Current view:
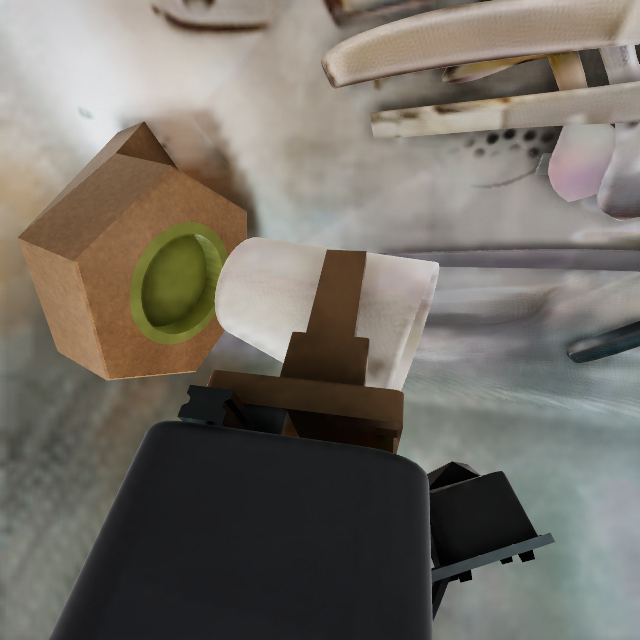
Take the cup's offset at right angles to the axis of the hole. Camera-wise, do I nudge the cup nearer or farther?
farther
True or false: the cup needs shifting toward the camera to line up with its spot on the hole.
False
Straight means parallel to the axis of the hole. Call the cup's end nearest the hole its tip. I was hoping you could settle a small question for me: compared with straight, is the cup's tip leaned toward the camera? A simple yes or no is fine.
Yes
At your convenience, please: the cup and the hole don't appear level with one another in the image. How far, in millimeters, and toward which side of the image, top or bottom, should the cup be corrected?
Toward the bottom, 9.7 mm
